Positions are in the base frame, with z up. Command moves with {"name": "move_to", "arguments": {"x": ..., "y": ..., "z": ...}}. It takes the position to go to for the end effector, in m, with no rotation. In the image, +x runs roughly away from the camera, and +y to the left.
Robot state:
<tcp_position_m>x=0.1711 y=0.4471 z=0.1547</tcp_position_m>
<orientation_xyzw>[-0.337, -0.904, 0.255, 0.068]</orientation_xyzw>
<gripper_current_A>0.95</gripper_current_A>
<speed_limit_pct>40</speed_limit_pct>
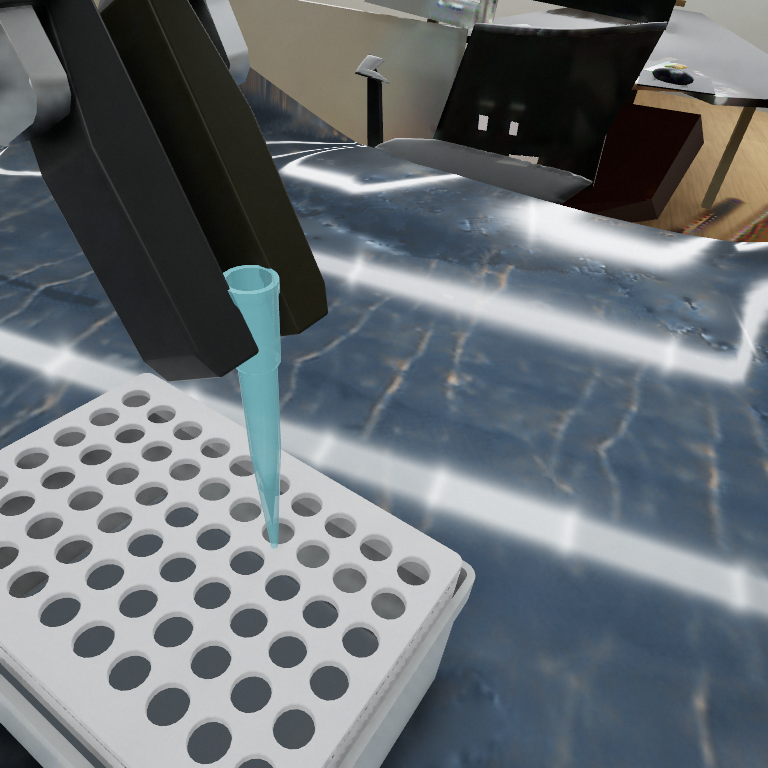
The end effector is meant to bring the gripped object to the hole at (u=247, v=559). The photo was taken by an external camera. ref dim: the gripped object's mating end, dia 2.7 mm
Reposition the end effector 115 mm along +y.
{"name": "move_to", "arguments": {"x": 0.1711, "y": 0.5621, "z": 0.1547}}
